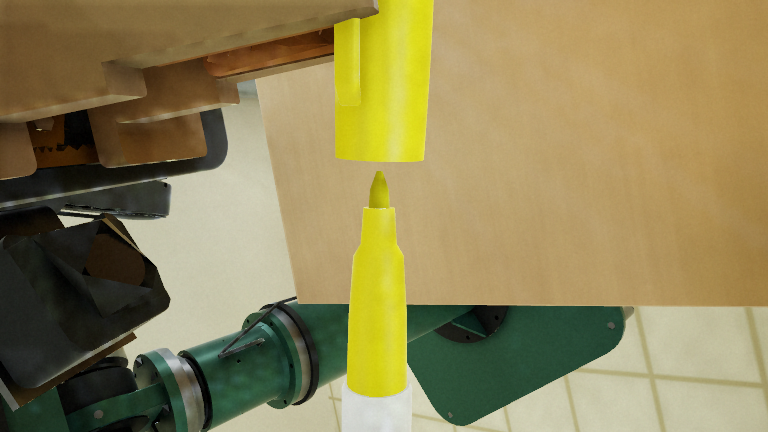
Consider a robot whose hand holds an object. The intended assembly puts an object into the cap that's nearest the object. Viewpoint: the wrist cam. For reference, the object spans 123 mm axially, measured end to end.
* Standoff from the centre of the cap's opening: 2.5 mm
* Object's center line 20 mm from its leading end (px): (378, 290)
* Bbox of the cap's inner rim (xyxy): [340, 155, 418, 161]
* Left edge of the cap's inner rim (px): (340, 156)
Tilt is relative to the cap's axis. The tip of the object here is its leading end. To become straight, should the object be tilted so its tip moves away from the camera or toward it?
It should be tilted so its tip moves toward the camera.
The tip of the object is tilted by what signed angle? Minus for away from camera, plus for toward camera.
-5°
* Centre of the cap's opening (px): (379, 158)
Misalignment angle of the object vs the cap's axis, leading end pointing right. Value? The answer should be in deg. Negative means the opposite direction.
-1
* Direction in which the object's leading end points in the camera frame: [0.01, -0.99, -0.10]
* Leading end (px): (379, 171)
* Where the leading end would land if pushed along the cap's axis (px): (380, 155)
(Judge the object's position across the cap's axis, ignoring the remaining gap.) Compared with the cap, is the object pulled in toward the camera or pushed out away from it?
Pushed out
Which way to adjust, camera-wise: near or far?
Near.
